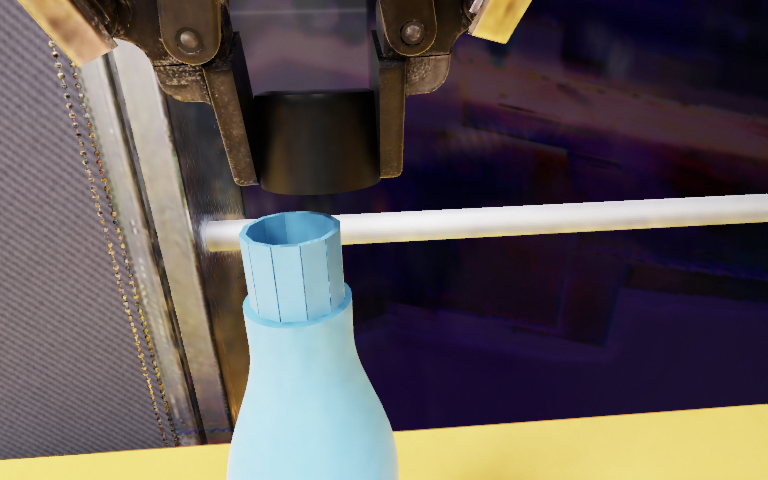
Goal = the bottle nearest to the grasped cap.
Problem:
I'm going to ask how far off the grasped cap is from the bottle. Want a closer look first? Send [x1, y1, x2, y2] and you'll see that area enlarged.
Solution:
[200, 10, 490, 300]
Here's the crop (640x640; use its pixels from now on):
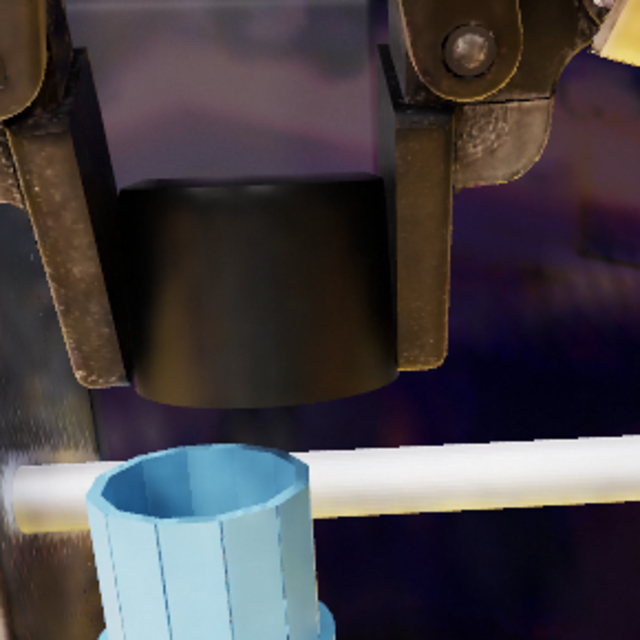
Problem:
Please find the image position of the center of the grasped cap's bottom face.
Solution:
[269, 379]
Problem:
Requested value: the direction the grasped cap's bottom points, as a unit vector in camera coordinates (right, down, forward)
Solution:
[0.04, 0.95, 0.32]
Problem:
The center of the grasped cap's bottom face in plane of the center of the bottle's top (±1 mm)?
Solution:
No
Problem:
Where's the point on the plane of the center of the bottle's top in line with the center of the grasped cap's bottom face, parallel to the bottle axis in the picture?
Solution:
[276, 463]
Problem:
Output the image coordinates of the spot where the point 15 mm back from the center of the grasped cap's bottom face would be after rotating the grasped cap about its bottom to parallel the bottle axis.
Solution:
[261, 274]
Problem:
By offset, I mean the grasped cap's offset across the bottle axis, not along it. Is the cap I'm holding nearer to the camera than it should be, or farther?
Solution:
It's farther than it should be.
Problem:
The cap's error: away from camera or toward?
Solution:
Away from the camera.
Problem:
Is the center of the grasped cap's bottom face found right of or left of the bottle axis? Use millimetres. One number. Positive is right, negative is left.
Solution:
11
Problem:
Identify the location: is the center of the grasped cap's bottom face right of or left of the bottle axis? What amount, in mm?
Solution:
Right, 11 mm
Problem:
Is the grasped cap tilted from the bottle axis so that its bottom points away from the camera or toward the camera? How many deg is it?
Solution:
Toward, 4.2 degrees
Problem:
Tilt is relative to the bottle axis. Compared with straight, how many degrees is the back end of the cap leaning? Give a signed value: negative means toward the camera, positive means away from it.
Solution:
+4.2°
